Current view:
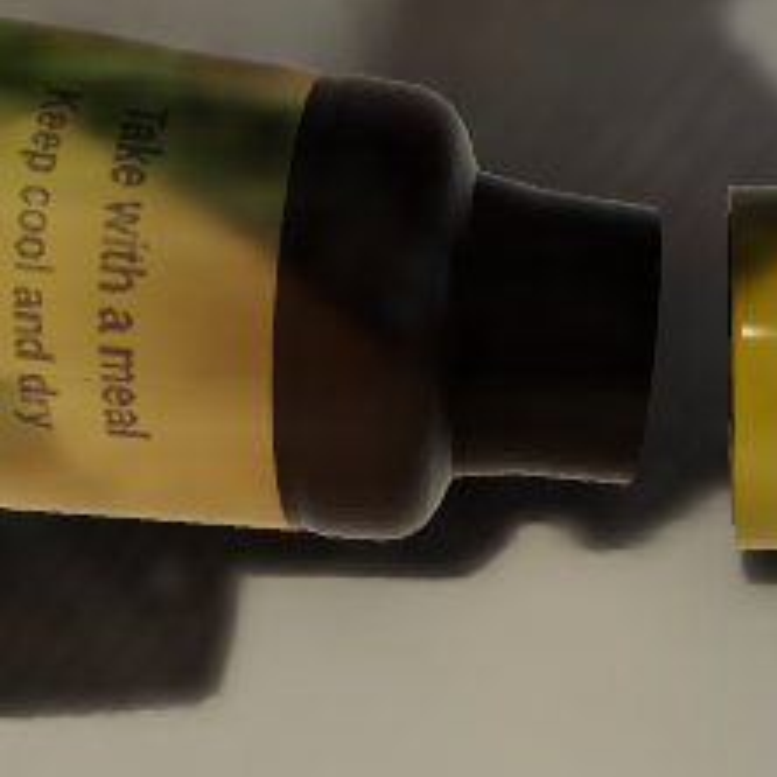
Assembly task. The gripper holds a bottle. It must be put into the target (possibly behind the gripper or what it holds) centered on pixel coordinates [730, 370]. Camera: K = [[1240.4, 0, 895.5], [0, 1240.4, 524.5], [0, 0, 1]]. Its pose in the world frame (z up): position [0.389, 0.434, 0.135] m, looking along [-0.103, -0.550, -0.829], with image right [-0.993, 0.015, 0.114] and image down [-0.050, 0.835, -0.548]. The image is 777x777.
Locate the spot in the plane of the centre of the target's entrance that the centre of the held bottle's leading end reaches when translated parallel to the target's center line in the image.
x=729, y=347
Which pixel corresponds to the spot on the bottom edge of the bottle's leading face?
x=627, y=483
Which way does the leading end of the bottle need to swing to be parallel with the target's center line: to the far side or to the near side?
near side
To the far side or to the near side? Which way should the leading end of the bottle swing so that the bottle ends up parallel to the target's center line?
near side
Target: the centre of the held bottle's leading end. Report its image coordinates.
x=640, y=347
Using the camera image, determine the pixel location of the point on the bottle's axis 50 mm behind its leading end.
x=157, y=287
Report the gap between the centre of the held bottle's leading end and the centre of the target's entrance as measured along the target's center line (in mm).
10 mm
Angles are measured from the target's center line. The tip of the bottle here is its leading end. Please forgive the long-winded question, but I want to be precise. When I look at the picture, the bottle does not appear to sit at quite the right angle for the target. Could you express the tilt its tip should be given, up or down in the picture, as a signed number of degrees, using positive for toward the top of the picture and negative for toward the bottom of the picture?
+7°
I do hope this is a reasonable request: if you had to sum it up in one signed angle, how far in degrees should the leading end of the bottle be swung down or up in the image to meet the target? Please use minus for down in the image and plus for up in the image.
+7°
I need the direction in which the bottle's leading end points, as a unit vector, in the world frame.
[-0.98, -0.08, -0.19]
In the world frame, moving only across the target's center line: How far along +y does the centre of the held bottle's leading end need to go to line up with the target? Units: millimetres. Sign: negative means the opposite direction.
+5
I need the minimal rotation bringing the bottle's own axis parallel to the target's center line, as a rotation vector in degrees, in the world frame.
[-1, 11, 0]
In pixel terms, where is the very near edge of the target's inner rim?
x=733, y=372
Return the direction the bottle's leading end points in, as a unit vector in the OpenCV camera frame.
[0.95, 0.08, 0.30]
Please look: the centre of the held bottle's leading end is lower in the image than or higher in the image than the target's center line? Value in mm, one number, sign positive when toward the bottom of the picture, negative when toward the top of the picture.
-3
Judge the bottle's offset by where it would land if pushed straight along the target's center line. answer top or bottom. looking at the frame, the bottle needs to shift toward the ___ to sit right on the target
bottom
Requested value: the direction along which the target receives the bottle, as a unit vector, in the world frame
[-1.00, -0.08, 0.00]
